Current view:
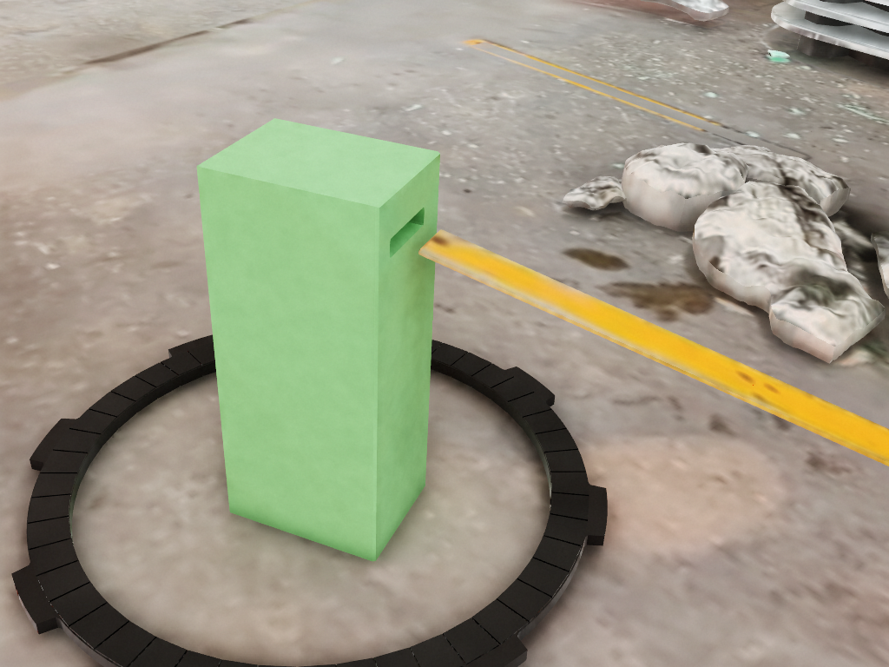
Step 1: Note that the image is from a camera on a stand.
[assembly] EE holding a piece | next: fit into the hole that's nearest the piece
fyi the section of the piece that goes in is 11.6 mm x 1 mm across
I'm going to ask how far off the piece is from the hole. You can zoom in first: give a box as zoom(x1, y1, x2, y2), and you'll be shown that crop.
zoom(320, 80, 660, 420)
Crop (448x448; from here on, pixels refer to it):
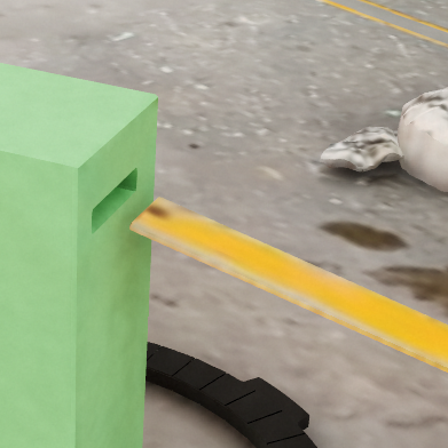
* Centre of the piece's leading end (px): [143, 211]
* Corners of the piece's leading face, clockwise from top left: [129, 222], [158, 195], [156, 201], [127, 229]
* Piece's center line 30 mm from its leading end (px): [355, 305]
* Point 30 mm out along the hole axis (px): [339, 251]
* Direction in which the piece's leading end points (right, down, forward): [-0.90, -0.41, 0.15]
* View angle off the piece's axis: 78°
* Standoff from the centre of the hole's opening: 2.9 mm
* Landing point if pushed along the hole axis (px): [123, 207]
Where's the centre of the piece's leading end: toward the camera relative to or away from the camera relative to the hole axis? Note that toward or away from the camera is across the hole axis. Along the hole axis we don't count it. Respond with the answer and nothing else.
Away
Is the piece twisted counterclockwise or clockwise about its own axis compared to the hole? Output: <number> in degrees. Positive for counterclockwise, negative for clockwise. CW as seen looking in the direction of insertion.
-7
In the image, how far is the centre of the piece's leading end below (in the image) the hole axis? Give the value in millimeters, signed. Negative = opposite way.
0.7
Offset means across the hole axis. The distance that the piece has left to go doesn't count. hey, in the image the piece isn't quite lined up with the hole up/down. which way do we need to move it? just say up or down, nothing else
up
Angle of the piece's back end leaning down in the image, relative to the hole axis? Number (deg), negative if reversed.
11
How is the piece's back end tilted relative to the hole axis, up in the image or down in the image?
Down
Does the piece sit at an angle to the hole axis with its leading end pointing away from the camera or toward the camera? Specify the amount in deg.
Toward, 8°
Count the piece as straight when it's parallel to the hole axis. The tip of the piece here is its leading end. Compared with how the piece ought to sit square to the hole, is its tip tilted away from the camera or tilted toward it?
Toward it
